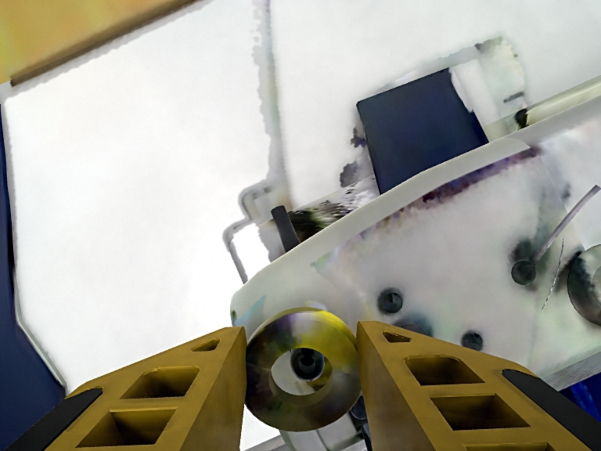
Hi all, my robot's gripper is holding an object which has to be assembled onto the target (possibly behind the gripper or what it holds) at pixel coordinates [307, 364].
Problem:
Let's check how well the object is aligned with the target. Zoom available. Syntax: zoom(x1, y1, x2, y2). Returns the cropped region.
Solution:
zoom(210, 221, 440, 451)
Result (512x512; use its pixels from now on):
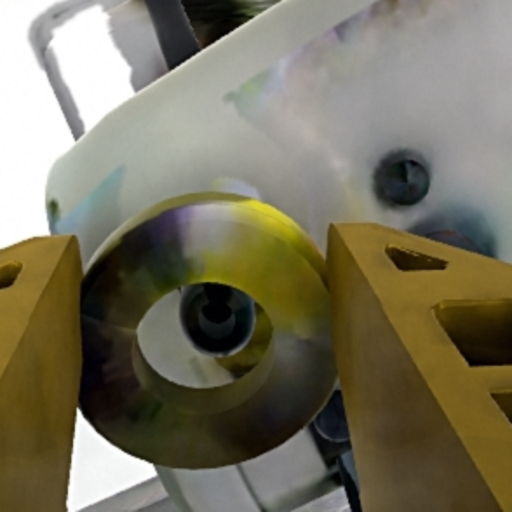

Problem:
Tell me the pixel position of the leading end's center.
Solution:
(201, 323)

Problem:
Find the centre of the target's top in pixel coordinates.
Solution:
(217, 319)

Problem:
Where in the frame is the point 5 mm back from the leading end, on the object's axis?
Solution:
(201, 346)

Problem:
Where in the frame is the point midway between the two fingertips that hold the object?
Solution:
(204, 263)

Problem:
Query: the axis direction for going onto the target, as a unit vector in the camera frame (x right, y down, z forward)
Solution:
[0.00, 0.04, 1.00]

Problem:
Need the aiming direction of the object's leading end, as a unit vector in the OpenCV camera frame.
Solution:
[-0.01, -0.16, 0.99]

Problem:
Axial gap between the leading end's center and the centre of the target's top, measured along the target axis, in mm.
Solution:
10.5 mm

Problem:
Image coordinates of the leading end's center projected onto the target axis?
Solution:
(219, 350)

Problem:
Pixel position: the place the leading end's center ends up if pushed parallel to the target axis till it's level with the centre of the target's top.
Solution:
(201, 295)

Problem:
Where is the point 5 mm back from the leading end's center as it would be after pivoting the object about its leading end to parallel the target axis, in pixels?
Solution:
(201, 339)

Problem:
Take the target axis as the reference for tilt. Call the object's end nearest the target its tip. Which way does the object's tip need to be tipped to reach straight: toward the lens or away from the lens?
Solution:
Away from the lens, by 11.4°.

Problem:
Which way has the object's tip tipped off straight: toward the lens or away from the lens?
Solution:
Toward the lens, by 11.4°.

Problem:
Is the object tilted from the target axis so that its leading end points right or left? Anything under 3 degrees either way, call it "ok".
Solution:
ok

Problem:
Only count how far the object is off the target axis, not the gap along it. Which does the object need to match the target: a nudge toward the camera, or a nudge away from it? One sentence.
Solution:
It needs a nudge away from the camera.

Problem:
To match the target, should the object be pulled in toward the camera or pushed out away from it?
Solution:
Pushed out
